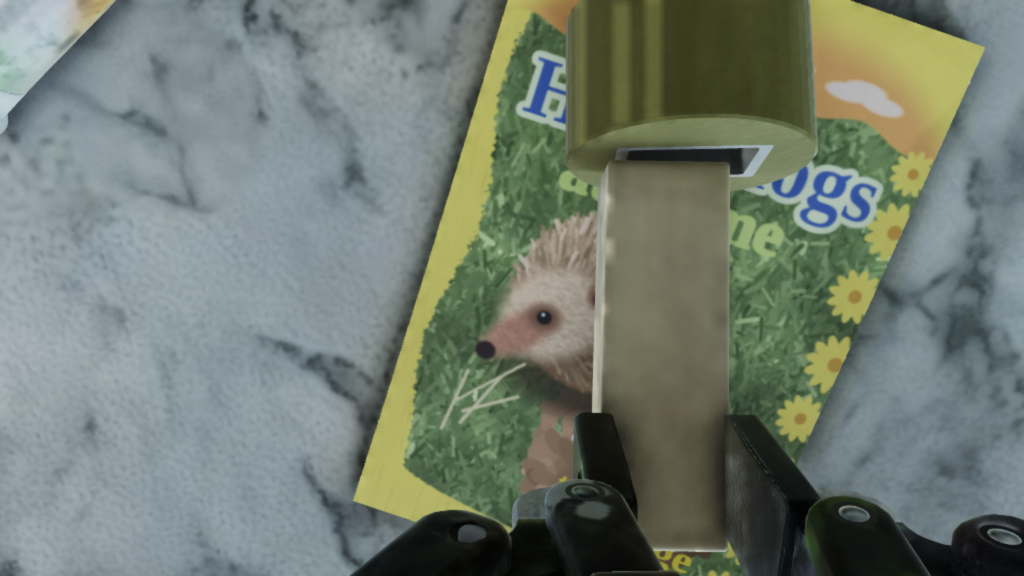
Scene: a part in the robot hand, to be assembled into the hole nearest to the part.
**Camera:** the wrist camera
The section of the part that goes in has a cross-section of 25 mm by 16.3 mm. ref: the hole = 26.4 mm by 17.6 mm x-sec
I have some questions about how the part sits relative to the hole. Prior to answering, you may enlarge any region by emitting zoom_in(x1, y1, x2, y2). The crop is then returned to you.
zoom_in(380, 56, 900, 576)
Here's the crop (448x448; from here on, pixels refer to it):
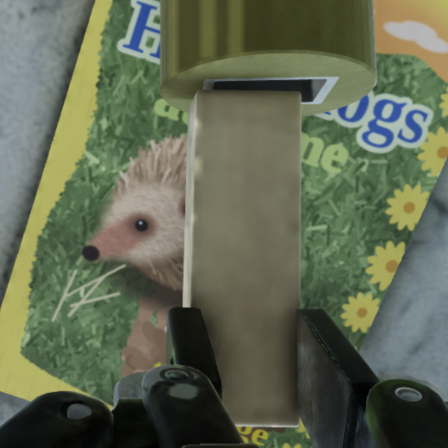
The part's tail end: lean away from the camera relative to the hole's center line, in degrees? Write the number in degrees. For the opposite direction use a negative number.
0
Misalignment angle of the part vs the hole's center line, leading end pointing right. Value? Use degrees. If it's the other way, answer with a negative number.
0
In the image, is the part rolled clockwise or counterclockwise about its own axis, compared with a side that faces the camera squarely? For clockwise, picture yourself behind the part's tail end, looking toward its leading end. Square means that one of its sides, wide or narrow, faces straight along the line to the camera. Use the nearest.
clockwise
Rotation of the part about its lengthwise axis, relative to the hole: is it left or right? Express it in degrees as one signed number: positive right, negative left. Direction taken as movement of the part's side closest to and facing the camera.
6
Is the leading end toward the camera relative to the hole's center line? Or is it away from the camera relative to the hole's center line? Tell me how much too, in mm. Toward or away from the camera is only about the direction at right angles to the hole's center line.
toward, 2 mm
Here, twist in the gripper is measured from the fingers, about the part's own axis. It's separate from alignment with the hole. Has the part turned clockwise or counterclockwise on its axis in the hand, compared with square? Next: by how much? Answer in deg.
clockwise, 1°
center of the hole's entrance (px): [265, 91]
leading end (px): [242, 99]
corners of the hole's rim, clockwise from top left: [214, 80], [327, 79], [312, 102], [209, 103]
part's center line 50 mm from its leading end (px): [245, 306]
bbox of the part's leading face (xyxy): [187, 87, 302, 110]
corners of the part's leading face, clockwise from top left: [197, 87], [302, 90], [283, 110], [187, 107]
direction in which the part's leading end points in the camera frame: [0.02, -0.99, 0.17]
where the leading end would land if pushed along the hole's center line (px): [242, 90]
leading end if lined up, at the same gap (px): [265, 101]
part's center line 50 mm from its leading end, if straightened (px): [246, 306]
